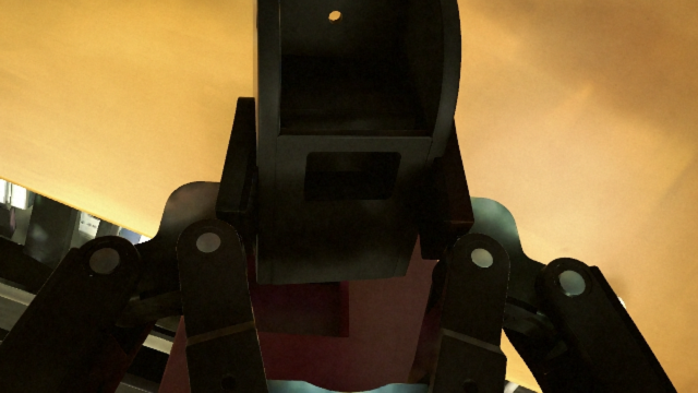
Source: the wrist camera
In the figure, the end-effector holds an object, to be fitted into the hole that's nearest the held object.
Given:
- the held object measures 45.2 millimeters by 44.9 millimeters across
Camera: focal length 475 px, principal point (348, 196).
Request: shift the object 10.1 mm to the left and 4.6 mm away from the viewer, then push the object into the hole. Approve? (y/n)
No. Turn the object 9 deg clockwise, as seen from its rear end. Then make that move, and guide it straight in.
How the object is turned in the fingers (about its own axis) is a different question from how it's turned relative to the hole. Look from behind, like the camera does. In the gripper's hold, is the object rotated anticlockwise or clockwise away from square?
It's rotated anticlockwise by 9 degrees.
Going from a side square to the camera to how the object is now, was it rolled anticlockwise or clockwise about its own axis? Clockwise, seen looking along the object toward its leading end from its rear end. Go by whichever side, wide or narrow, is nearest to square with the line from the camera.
anticlockwise
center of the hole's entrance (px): (288, 280)
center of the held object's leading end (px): (323, 228)
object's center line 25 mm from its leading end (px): (331, 168)
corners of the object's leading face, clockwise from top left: (252, 186), (374, 184), (405, 278), (256, 287)
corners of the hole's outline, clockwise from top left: (237, 232), (348, 242), (349, 337), (214, 328)
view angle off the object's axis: 46 deg
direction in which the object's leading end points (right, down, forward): [-0.13, 0.76, 0.64]
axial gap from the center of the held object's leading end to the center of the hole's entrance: 33.7 mm
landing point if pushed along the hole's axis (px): (314, 292)
